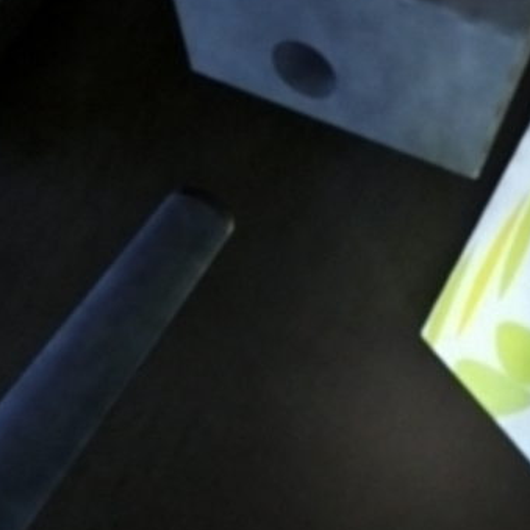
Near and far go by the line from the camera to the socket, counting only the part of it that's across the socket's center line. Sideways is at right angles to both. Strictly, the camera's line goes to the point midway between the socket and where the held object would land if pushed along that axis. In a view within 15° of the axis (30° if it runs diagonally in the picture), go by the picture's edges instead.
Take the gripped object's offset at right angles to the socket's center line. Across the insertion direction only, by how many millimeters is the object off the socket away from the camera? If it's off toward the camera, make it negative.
+5.1 mm
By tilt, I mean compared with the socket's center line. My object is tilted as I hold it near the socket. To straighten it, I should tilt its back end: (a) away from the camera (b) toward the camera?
a
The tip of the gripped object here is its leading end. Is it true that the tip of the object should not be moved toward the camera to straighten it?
No
